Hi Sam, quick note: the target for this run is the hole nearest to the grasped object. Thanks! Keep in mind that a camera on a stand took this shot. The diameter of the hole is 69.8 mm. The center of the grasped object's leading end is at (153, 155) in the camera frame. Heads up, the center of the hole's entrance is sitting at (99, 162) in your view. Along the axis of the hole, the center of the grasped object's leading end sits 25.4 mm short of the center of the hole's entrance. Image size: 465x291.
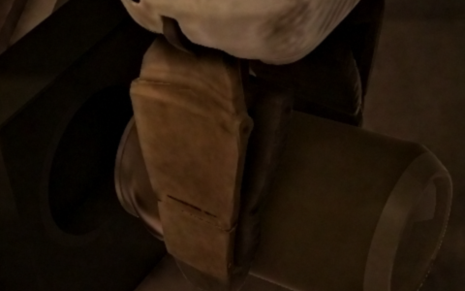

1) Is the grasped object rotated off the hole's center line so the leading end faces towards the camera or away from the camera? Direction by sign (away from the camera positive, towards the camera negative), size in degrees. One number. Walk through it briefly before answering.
Leading end at (153, 155)
50 mm back along its center line: (252, 186)
If it were straight, that would be at (253, 195)
The difference has a component of 4.2 px towards the camera
At about 0.93 px/mm, that's 4.2 / 0.93 = 4.5 mm
Its rear end leans asin(4.5 / 50) = 5° that way, so its leading end points away from the camera
=> 5

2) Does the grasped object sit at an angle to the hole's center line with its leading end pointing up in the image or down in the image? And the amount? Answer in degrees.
3 degrees down

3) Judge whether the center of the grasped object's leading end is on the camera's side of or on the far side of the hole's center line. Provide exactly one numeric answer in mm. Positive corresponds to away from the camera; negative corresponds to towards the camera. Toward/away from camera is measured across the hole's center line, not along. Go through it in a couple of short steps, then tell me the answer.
Leading end at (153, 155), hole at (99, 162)
Gap along the axis ≈ 25.4 mm
Pushed straight in, it lands at (106, 136)
Its miss has a component of 2.3 px towards the camera
Scale that way ≈ 1.19 px/mm
Offset = 2.3 / 1.19 = 1.9 mm
=> -1.9

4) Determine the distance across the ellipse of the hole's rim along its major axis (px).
157

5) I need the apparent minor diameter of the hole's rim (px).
83

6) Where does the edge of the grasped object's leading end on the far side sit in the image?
(184, 168)

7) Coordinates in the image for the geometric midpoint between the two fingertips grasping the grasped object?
(269, 234)

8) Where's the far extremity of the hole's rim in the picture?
(135, 176)

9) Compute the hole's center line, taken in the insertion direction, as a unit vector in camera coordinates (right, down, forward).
[-0.81, -0.39, 0.43]

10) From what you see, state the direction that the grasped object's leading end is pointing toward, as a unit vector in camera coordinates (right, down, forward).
[-0.79, -0.34, 0.51]
